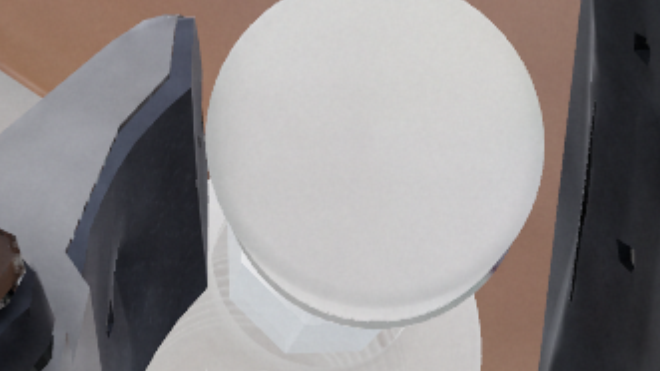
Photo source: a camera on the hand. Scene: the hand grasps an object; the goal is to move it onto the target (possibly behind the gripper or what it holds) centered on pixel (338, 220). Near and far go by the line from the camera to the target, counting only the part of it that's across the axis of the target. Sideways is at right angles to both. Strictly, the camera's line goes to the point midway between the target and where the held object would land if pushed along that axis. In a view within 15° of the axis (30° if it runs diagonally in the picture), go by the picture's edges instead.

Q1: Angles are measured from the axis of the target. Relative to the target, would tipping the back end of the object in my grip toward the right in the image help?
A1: Yes
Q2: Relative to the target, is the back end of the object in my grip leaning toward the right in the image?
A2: No
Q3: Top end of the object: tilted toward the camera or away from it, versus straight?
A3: Toward
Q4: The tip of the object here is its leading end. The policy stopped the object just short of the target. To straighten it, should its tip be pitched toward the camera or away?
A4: Its tip should be pitched toward the camera.
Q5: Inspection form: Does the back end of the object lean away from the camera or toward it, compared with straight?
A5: The back end leans 13° toward the camera.
